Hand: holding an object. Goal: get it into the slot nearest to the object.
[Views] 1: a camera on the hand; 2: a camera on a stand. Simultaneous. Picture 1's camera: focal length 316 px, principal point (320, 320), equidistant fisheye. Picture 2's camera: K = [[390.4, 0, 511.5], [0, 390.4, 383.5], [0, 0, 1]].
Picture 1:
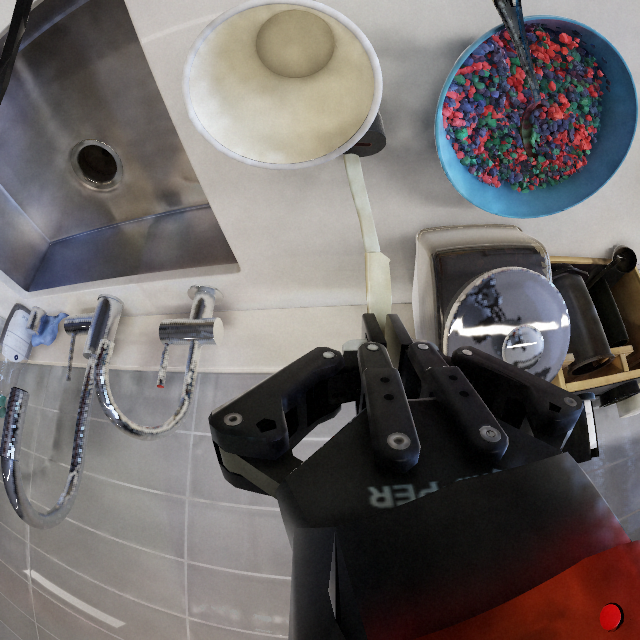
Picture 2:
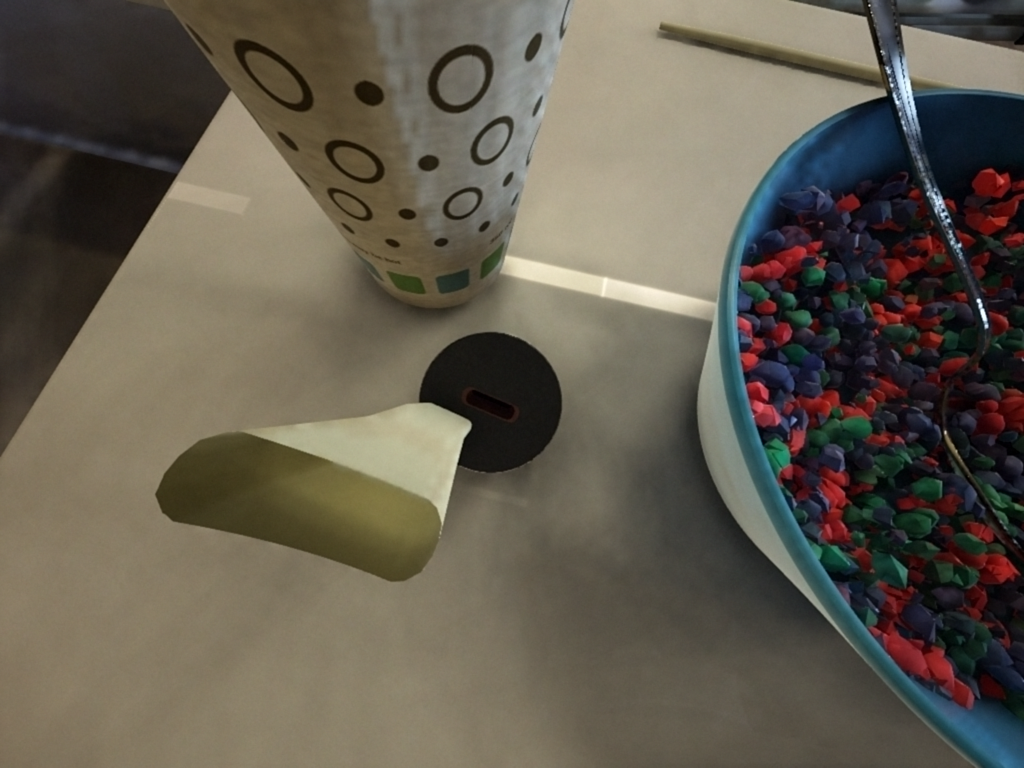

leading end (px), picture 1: (350, 154)
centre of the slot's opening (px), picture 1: (362, 144)
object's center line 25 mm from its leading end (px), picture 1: (354, 179)
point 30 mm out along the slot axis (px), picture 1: (367, 179)
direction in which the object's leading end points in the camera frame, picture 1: [-0.07, -0.96, 0.26]
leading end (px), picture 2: (448, 417)
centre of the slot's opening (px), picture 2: (490, 404)
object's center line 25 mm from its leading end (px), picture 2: (432, 421)
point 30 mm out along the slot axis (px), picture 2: (480, 438)
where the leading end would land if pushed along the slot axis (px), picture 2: (451, 413)
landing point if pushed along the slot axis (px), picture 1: (349, 148)
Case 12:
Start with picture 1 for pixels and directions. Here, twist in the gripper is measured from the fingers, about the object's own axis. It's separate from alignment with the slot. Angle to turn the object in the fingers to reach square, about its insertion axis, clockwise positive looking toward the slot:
-5°
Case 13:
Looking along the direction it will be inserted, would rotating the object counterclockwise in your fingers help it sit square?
Yes
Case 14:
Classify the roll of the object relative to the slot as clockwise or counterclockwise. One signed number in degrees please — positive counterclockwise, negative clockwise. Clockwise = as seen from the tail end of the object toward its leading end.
-2
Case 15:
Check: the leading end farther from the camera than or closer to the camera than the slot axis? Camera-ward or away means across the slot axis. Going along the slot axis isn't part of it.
farther
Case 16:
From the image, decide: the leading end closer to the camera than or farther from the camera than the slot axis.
farther
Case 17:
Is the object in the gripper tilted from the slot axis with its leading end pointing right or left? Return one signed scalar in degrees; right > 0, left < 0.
-2
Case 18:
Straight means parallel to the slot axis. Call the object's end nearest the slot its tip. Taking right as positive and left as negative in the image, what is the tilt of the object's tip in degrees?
-2°
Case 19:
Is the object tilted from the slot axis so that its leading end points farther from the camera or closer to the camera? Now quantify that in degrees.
12 degrees farther
